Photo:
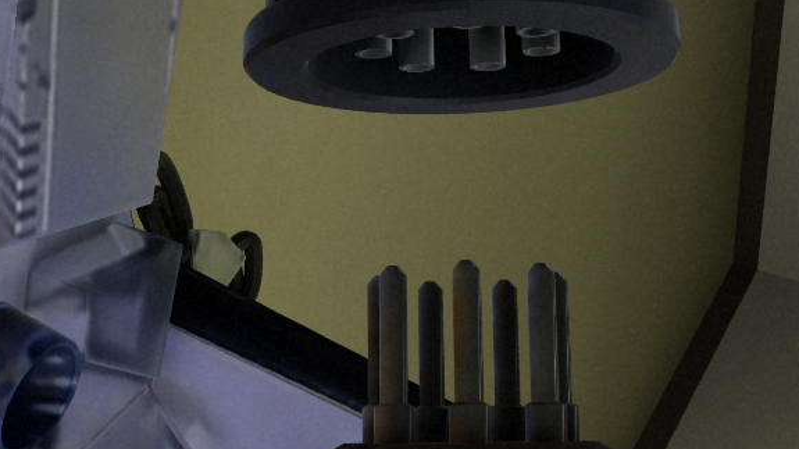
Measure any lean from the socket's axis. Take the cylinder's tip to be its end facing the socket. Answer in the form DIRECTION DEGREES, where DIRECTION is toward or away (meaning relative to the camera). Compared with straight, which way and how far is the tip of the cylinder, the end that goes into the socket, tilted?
away 2

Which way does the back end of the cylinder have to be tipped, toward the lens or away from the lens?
Away from the lens

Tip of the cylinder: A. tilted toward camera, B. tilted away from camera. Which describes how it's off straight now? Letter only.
B
